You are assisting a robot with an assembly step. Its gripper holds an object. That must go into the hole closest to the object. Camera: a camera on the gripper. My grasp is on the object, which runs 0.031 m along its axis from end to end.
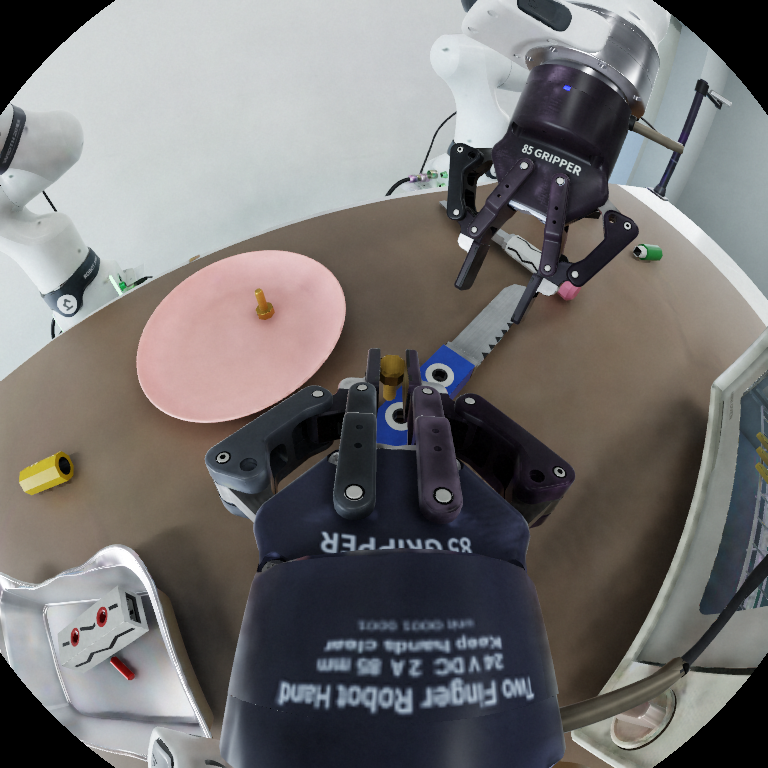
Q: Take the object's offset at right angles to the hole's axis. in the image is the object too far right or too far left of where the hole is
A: too far left

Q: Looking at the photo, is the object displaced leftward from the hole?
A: Yes

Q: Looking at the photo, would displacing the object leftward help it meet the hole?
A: No

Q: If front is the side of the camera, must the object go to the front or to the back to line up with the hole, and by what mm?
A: To the front, 2 mm.

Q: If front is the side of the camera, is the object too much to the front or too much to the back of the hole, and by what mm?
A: Too much to the back, 2 mm.

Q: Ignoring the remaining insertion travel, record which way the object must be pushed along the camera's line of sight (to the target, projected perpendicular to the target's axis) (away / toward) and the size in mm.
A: Toward, 2 mm

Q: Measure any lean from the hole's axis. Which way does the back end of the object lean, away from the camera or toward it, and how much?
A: Away from the camera, 5.3 degrees.
